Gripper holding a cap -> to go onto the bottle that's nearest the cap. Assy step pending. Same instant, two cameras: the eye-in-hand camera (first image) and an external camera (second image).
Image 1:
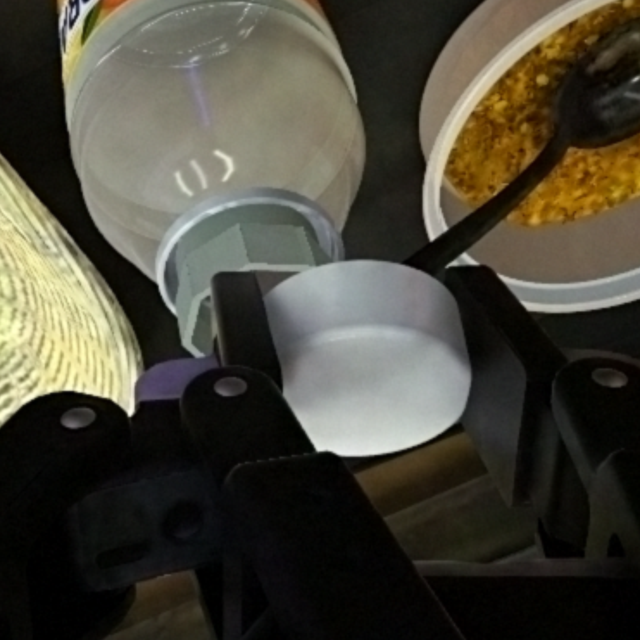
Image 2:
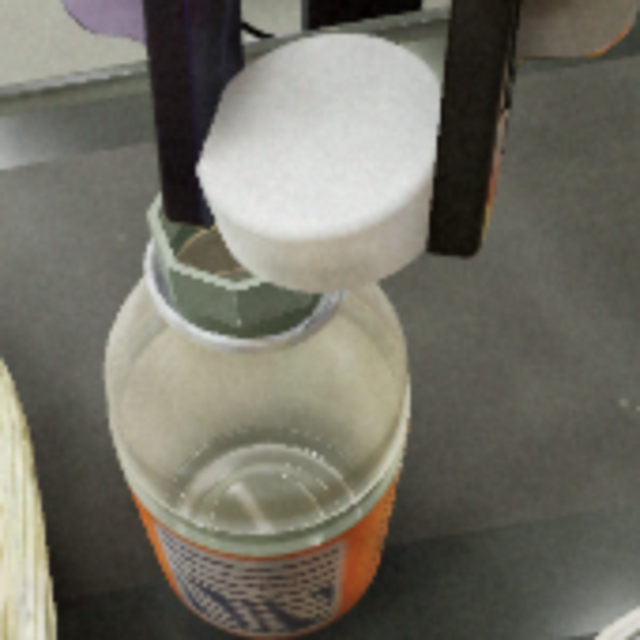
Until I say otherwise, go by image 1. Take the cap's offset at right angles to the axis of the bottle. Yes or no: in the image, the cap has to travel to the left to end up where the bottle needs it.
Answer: Yes

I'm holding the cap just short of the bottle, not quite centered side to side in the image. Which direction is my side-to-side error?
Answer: Rightward.

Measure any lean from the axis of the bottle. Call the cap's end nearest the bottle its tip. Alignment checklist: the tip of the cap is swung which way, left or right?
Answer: right

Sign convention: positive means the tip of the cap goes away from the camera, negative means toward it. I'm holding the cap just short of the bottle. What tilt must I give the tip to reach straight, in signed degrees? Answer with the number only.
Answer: 3
